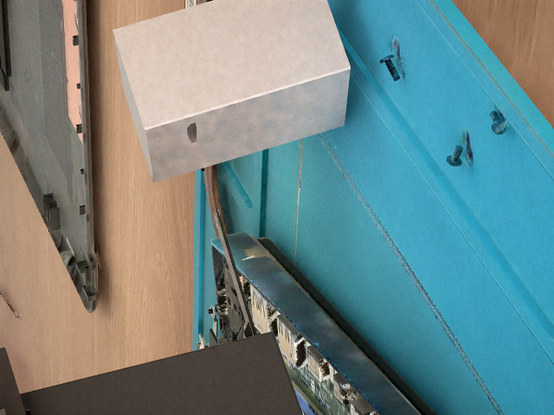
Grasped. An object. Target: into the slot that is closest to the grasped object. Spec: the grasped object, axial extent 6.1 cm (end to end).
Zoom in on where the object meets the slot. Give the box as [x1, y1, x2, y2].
[120, 50, 430, 360]
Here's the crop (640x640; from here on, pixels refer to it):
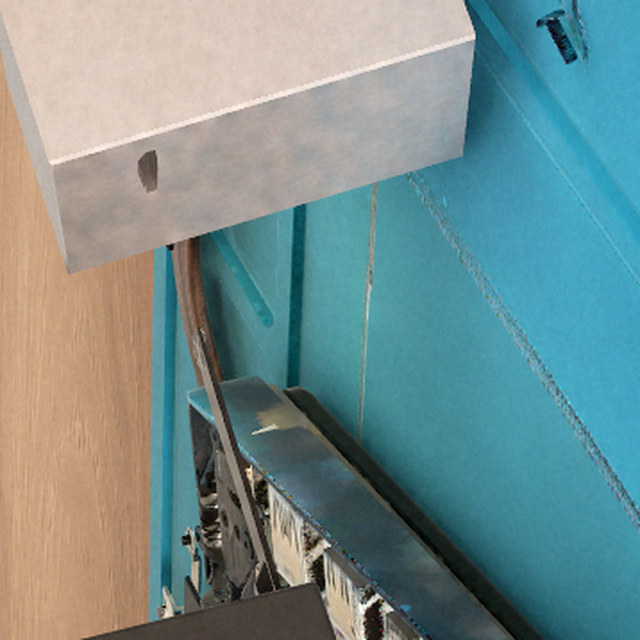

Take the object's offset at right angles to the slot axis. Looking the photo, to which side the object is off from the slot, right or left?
Left

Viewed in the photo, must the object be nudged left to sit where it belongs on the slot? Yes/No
No
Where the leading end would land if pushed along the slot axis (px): [141, 169]

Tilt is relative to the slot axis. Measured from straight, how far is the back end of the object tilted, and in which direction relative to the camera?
5°, toward the camera
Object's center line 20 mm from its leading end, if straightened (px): [244, 487]
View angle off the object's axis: 69°
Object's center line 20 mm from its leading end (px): [239, 484]
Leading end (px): [198, 344]

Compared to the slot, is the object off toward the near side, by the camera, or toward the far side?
Toward the near side, 1.8 mm.

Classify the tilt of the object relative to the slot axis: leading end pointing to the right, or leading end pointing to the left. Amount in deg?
1° right

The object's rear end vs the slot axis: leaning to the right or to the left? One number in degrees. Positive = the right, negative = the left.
-1
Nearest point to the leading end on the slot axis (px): [205, 346]
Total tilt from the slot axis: 5°
